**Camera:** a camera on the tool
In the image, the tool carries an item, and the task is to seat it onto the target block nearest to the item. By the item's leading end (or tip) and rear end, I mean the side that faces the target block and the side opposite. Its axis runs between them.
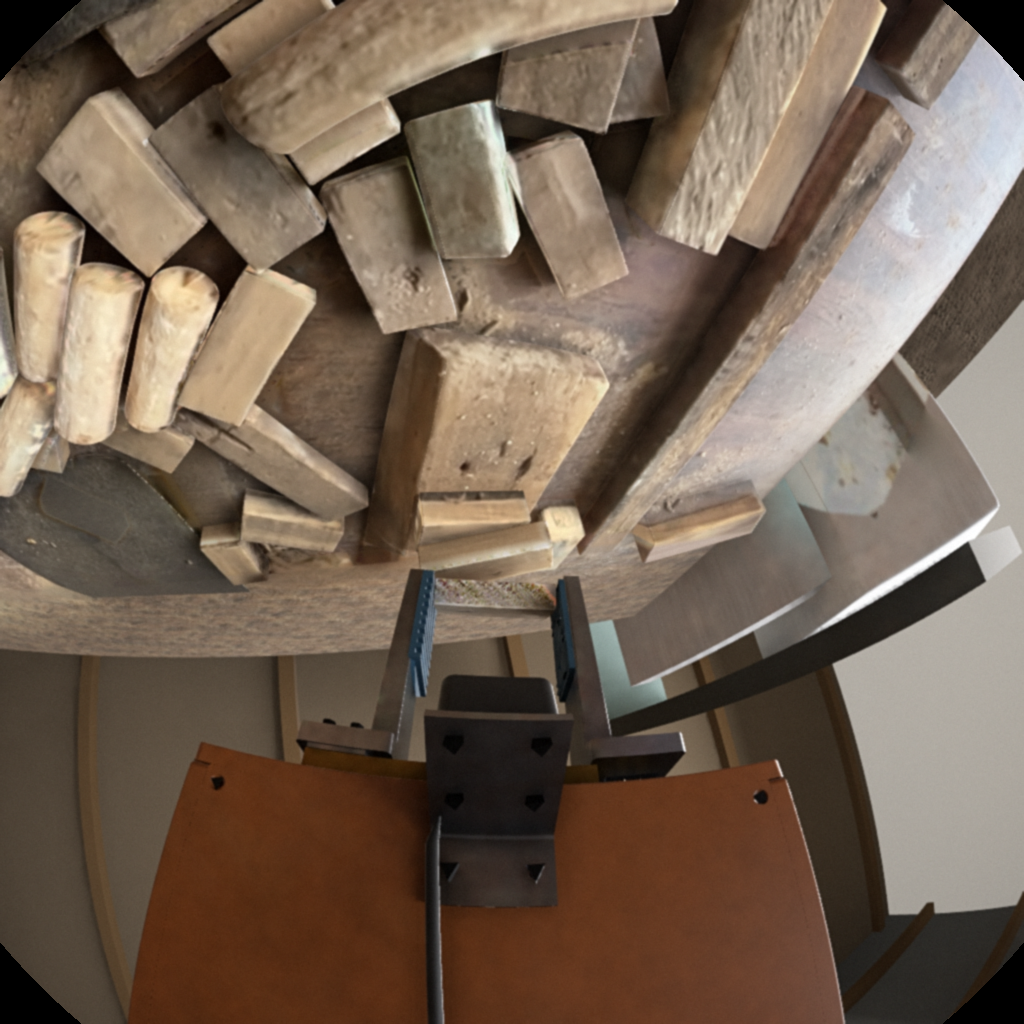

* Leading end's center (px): (493, 587)
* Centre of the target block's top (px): (490, 571)
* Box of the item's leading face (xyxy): [431, 576, 556, 595]
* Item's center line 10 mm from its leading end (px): (492, 611)
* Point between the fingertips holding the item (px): (493, 596)
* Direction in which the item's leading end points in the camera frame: [0.04, -0.93, 0.37]
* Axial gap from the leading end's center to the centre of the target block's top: 7 mm
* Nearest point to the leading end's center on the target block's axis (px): (493, 588)
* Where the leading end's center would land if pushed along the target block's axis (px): (490, 570)
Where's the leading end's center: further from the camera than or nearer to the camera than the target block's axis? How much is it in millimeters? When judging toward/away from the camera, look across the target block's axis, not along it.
1 mm nearer
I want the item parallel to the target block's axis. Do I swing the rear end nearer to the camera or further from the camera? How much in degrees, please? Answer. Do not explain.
9 deg nearer
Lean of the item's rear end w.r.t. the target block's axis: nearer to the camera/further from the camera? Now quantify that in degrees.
9 deg further
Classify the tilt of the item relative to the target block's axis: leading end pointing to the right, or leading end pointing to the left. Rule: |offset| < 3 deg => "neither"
Right
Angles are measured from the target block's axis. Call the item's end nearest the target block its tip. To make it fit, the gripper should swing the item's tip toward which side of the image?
Left
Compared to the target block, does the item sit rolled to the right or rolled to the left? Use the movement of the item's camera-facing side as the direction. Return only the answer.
Right
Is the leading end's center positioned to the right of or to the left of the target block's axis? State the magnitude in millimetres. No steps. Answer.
0 mm
